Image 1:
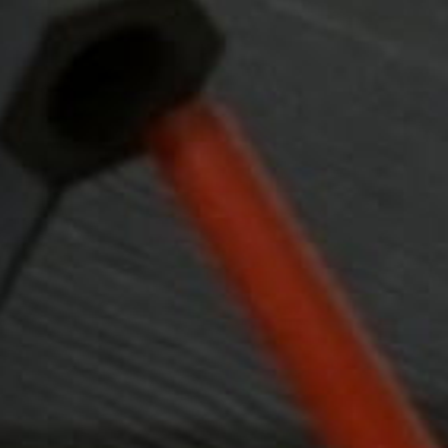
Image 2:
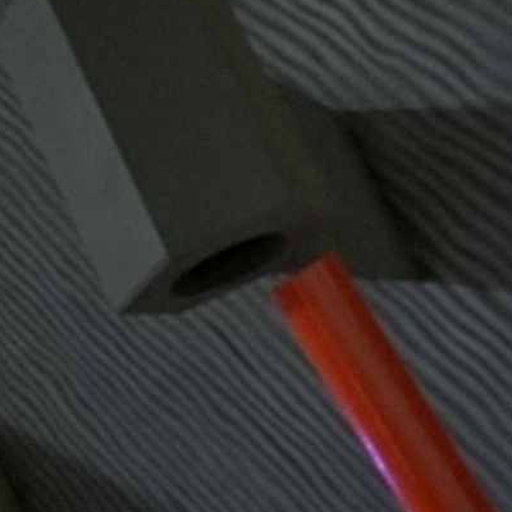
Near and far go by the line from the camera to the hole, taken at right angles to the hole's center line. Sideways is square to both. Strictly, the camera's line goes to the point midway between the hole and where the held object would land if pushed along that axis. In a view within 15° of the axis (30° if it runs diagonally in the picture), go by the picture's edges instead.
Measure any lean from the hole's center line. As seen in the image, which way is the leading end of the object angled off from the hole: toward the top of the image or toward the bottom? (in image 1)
top

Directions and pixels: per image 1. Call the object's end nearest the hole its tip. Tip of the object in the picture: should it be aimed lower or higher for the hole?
lower

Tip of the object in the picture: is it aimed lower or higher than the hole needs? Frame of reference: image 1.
higher

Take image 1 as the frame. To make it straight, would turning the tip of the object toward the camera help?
No

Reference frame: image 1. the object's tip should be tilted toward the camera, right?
no

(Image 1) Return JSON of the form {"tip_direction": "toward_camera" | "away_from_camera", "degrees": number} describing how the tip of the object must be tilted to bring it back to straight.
{"tip_direction": "away_from_camera", "degrees": 8}

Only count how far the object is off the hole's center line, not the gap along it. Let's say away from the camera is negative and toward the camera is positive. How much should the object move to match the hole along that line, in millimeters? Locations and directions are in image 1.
+5.5 mm

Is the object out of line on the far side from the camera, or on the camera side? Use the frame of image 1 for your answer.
On the far side from the camera, 5.5 mm.

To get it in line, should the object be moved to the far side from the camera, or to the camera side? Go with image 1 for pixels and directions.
To the camera side, 5.5 mm.
